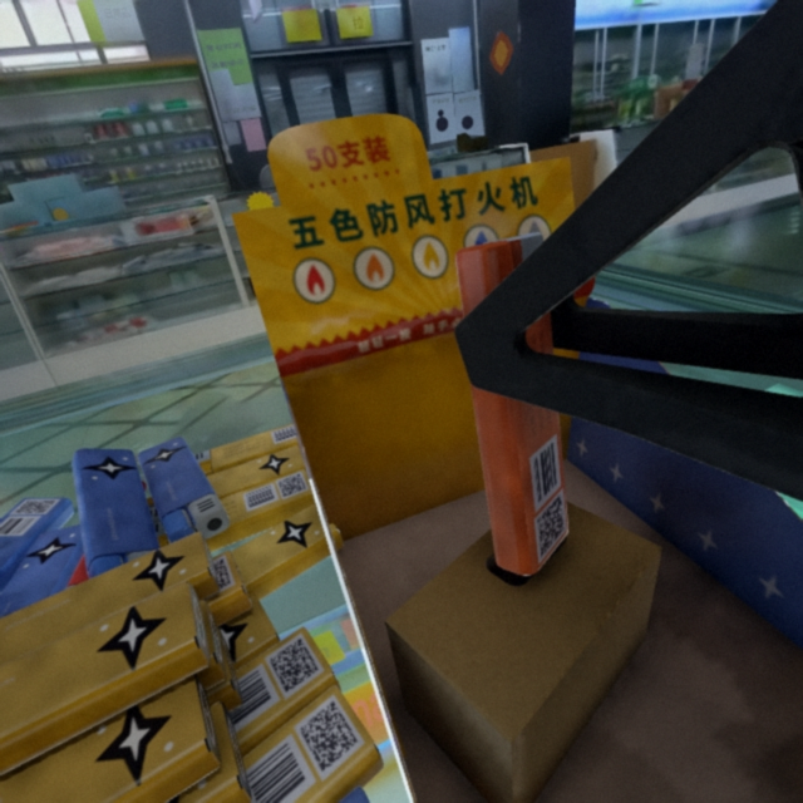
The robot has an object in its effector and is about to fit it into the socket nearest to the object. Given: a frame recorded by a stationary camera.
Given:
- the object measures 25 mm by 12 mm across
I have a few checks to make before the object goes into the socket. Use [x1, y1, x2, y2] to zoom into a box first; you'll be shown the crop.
[420, 320, 740, 640]
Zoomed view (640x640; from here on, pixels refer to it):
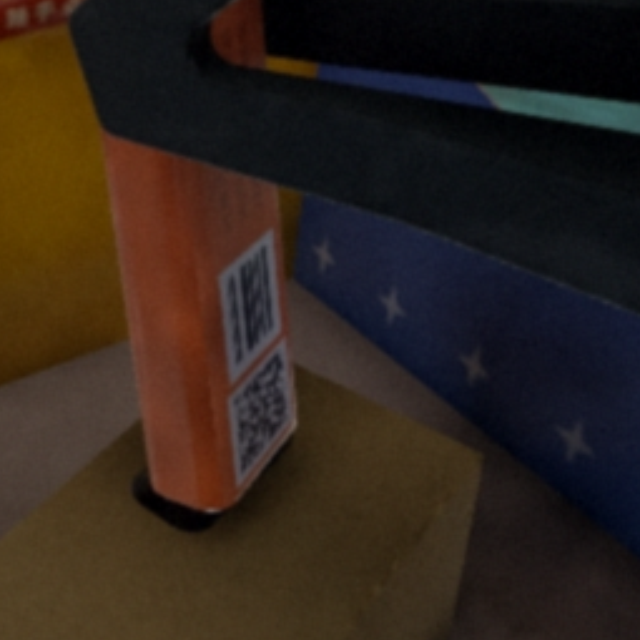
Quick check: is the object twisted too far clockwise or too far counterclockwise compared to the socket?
counterclockwise
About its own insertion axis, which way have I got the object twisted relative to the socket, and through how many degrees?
Counterclockwise, through 8 degrees.
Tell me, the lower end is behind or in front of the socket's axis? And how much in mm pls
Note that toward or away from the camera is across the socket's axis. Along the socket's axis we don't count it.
in front, 2.6 mm
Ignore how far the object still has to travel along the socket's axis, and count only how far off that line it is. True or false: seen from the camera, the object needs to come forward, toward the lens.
False
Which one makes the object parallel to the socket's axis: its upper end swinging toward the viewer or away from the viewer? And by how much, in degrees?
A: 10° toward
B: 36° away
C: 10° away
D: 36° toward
A
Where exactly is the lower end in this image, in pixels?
(226, 453)
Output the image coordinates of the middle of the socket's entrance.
(213, 460)
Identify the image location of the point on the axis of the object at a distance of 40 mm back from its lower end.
(196, 186)
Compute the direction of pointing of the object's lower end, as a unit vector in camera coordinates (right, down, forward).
[0.18, 0.94, 0.30]
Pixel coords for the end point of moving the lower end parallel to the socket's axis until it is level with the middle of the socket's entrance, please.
(226, 475)
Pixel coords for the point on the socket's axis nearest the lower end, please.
(213, 438)
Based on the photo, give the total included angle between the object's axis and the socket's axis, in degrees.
12°
